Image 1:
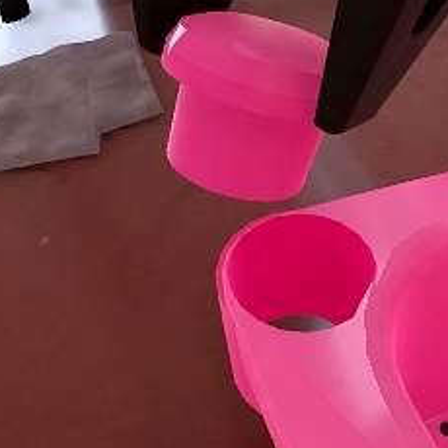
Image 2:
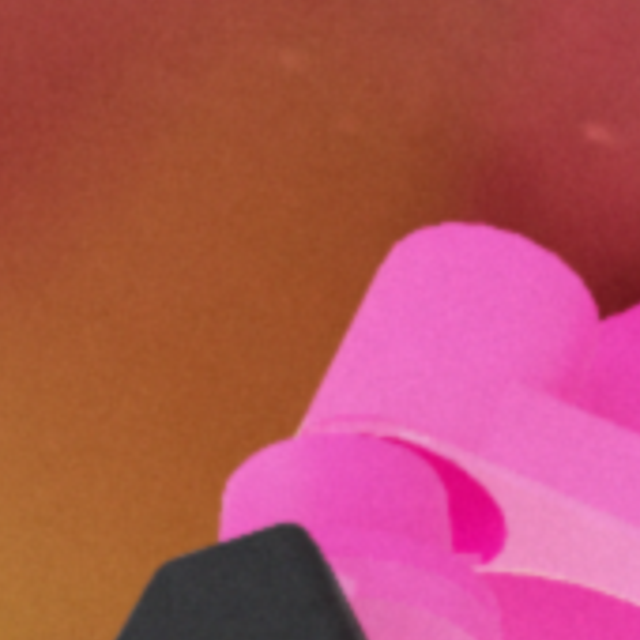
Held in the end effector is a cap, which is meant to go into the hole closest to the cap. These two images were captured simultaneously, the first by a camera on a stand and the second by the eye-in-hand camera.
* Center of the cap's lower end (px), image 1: (235, 164)
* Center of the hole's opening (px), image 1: (302, 268)
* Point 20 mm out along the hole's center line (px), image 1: (306, 171)
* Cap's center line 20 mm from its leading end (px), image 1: (272, 42)
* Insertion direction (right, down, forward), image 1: [-0.06, 0.68, 0.73]
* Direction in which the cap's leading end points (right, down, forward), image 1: [-0.32, 0.82, 0.47]
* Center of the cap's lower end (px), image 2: (334, 506)
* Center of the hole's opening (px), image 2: (402, 504)
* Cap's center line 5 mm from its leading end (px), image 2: (335, 547)
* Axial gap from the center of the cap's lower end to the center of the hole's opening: 12.2 mm
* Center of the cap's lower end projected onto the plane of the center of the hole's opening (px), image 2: (377, 414)
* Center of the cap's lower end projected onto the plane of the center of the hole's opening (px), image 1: (240, 218)
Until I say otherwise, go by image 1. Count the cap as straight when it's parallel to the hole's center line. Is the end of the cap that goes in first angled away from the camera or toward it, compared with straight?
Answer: toward
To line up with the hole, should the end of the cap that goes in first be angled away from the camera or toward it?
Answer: away
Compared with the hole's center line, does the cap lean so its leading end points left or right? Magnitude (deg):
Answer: Left, 17°
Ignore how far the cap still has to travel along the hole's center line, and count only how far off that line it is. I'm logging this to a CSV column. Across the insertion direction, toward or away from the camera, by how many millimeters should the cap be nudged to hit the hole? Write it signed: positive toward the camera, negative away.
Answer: 11.4
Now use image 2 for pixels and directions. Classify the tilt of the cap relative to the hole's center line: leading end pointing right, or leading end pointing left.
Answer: Left
